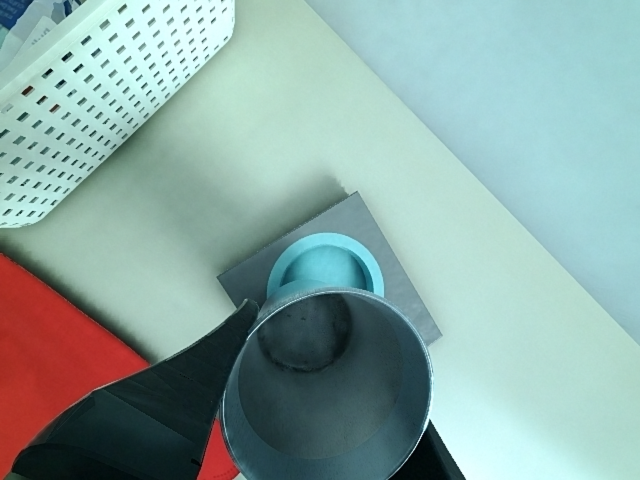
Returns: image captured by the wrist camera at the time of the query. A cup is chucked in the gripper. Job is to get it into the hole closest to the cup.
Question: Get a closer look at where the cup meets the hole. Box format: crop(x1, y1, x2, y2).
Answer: crop(120, 190, 400, 470)
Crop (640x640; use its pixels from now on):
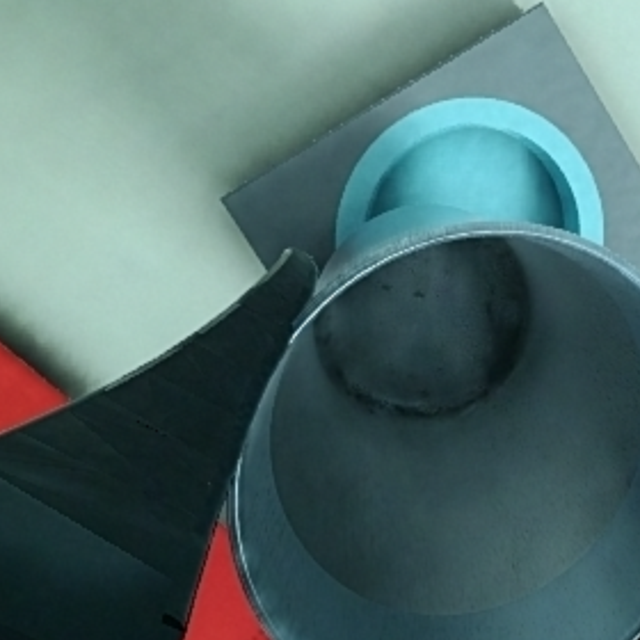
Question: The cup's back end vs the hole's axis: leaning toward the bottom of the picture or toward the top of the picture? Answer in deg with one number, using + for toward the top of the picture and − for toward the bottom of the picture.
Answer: -3
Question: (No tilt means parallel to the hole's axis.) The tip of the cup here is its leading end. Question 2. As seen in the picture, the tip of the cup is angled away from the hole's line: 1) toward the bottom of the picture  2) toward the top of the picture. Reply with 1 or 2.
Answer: 2
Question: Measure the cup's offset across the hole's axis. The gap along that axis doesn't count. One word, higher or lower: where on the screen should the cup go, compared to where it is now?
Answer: higher
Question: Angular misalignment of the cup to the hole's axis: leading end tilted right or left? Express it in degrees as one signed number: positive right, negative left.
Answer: 1
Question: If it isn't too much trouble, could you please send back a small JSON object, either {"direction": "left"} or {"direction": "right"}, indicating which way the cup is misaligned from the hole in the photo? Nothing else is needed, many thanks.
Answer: {"direction": "left"}
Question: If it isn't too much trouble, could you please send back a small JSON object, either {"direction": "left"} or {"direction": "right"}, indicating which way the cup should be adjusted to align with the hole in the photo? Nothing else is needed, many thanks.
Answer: {"direction": "right"}
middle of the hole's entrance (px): x=475, y=235
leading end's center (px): x=423, y=311
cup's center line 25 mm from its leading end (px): x=437, y=344
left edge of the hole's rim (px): x=362, y=238
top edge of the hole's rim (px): x=475, y=123
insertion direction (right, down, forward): [-0.21, 0.03, 0.98]
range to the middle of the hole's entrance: 19.3 cm
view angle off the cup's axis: 20 deg
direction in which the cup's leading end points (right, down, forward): [-0.18, -0.02, 0.98]
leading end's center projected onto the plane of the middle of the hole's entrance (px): x=417, y=301
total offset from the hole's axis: 25.3 mm
